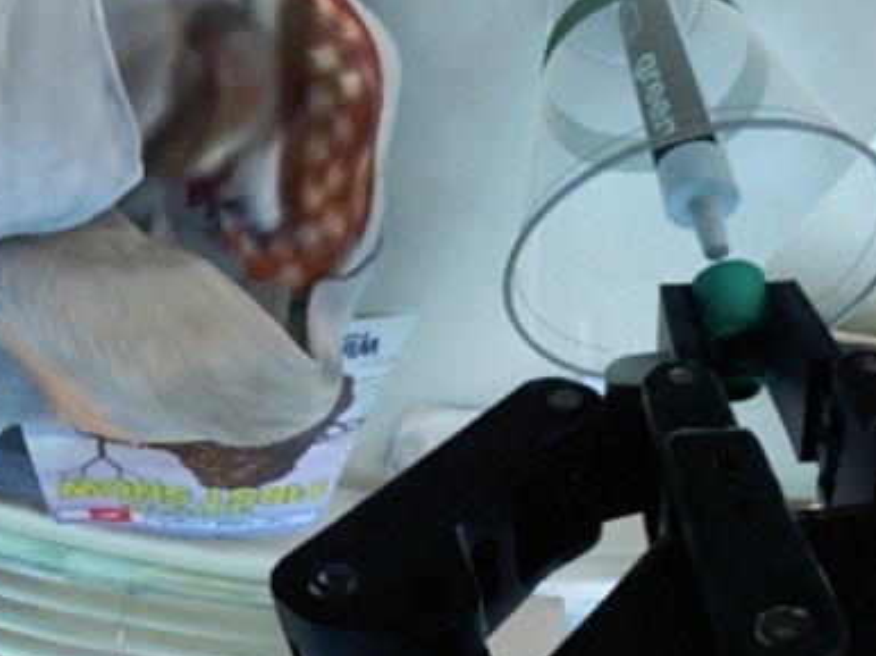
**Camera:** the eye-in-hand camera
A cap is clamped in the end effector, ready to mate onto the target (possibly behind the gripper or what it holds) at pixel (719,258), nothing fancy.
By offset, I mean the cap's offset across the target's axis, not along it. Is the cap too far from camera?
Yes
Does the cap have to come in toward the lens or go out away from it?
in
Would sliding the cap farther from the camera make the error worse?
Yes
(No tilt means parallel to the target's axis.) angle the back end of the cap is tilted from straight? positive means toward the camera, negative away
+8°
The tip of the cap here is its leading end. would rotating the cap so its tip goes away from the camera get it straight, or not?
no
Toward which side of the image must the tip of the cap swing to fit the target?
Left
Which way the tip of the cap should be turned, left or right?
It should be turned to the left.
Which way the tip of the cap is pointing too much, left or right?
It points too much to the right.
